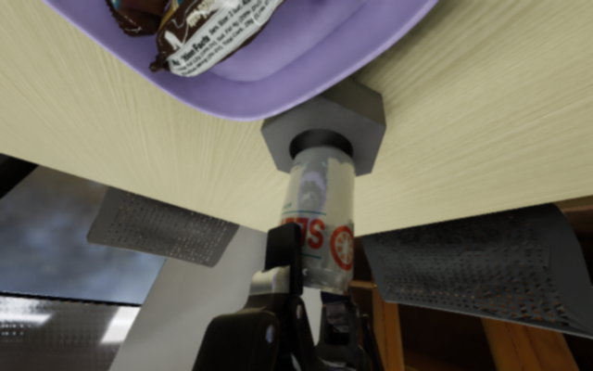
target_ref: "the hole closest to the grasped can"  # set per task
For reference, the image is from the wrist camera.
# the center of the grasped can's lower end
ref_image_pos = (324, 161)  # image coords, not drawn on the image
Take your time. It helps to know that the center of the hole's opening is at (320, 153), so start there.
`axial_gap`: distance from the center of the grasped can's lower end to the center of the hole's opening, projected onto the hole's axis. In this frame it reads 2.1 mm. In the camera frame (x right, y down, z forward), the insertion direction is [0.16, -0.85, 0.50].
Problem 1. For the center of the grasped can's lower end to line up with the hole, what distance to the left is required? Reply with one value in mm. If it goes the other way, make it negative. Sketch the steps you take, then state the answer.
Leading end at (324, 161), hole at (320, 153)
Gap along the axis ≈ 2.1 mm
Pushed straight in, it lands at (324, 159)
Its miss has a component of 4.7 px to the right
Scale that way ≈ 1.07 px/mm
Offset = 4.7 / 1.07 = 4.4 mm
=> 4.4
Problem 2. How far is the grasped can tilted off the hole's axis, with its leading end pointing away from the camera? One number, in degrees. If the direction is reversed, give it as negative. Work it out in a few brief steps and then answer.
If it were straight, the grasped can would be seen about 51° from end-on
It's seen about 52° from end-on
Its back end leans 52 - 51 = 1° further from the camera, so its leading end points nearer to the camera
=> -1
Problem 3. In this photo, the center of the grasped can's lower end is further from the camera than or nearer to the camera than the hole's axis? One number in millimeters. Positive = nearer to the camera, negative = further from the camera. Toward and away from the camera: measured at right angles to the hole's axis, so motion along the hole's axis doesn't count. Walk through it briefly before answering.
Leading end at (324, 161), hole at (320, 153)
Gap along the axis ≈ 2.1 mm
Pushed straight in, it lands at (324, 159)
Its miss has a component of 5.5 px further from the camera
Scale that way ≈ 0.7 px/mm
Offset = 5.5 / 0.7 = 7.9 mm
=> -7.9
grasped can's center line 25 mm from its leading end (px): (321, 183)
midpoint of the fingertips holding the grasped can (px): (309, 235)
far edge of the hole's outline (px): (318, 172)
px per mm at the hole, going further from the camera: 0.7
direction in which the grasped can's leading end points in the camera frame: [0.18, -0.86, 0.48]
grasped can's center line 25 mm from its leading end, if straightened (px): (321, 183)
